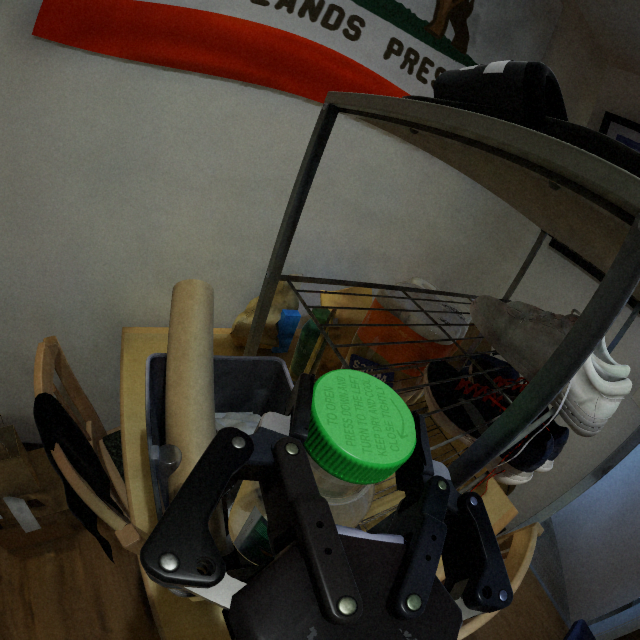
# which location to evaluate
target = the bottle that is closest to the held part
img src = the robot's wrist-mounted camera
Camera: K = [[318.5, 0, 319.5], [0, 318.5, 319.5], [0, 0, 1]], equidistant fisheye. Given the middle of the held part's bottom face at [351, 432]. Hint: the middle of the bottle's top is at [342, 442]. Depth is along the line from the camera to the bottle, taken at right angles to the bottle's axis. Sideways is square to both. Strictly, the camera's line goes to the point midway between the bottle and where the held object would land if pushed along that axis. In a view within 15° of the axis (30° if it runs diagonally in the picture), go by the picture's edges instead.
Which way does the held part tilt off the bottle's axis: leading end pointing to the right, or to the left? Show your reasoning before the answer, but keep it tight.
Leading end at [351, 432]
10 mm back along its center line: [361, 421]
If it were straight, that would be at [360, 420]
The difference has a component of 1.4 px to the right
At about 2.05 px/mm, that's 1.4 / 2.05 = 0.7 mm
Its top leans asin(0.7 / 10) = 4° that way, so its leading end points to the left
=> left

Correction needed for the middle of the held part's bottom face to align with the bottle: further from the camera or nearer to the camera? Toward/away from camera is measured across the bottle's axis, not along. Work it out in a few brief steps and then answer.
Leading end at [351, 432], bottle at [342, 442]
Gap along the axis ≈ 8.3 mm
Pushed straight on, it lands at [345, 440]
Its miss has a component of 3.0 px further from the camera
Scale that way ≈ 1.43 px/mm
Offset = 3.0 / 1.43 = 2.1 mm
=> nearer

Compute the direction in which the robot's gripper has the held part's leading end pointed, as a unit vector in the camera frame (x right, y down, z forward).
[-0.40, 0.75, 0.52]

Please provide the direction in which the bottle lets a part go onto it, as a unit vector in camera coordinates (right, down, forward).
[-0.34, 0.79, 0.51]

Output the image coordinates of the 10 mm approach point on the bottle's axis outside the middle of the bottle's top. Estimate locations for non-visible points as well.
[350, 431]

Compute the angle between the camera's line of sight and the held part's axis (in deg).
45 deg

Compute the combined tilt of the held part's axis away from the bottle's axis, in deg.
4 deg

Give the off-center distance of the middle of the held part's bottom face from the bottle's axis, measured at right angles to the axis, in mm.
2.2 mm
